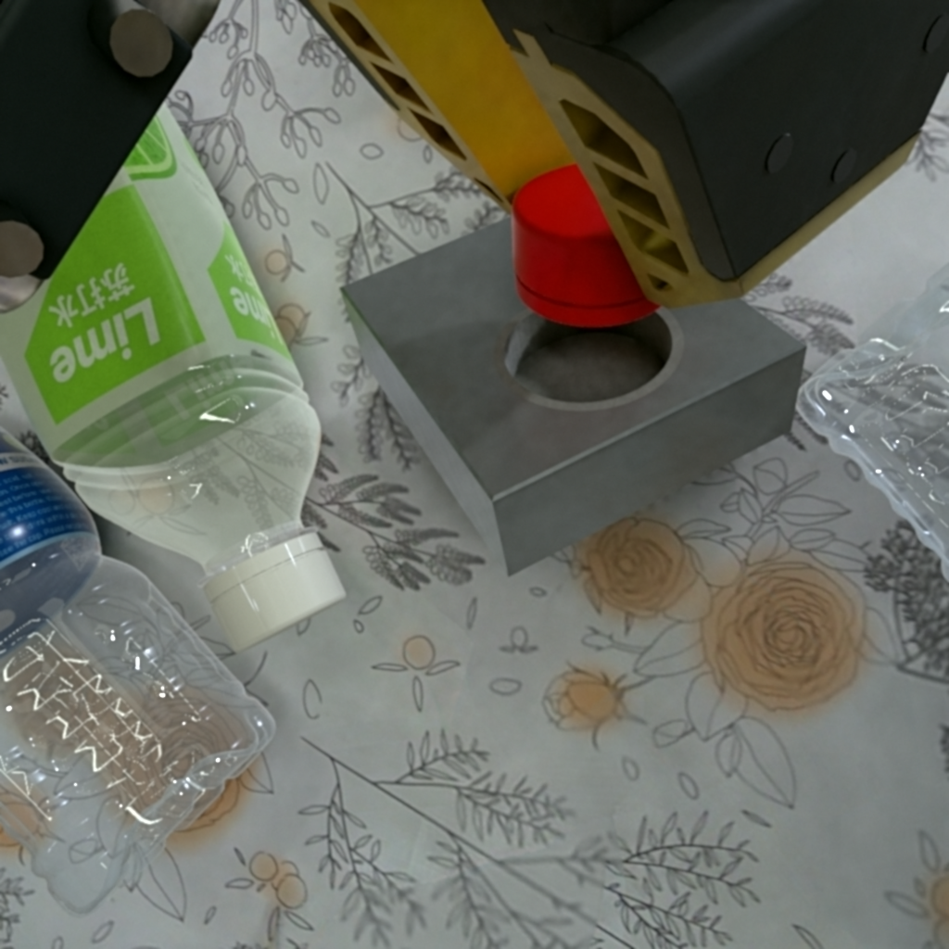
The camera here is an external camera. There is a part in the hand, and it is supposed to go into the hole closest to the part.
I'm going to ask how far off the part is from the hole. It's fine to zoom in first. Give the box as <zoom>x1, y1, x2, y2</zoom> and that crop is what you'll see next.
<zoom>460, 140, 840, 520</zoom>
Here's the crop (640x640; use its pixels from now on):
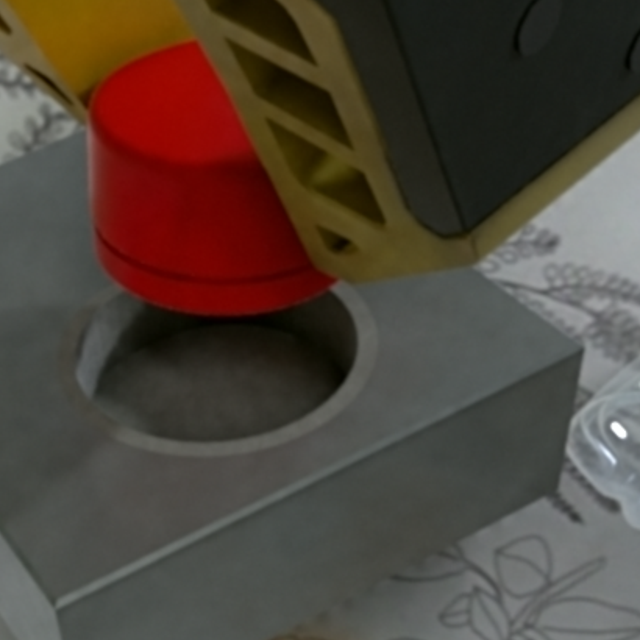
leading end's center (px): [227, 236]
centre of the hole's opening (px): [213, 344]
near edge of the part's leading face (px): [234, 316]
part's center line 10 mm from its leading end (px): [229, 154]
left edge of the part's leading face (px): [94, 242]
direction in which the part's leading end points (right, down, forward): [0.09, 0.69, 0.71]
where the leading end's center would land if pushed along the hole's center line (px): [232, 313]

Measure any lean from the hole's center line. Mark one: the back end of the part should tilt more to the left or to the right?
left

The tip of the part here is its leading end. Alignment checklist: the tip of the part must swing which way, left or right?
right

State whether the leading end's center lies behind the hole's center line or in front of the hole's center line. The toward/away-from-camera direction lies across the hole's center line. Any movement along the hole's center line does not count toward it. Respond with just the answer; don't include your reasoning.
behind

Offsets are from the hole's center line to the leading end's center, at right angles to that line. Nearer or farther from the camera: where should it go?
nearer

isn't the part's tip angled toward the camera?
yes

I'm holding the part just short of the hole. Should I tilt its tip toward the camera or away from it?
Away from the camera.

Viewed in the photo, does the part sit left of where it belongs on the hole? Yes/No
No

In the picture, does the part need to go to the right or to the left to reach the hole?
It needs to go to the left.
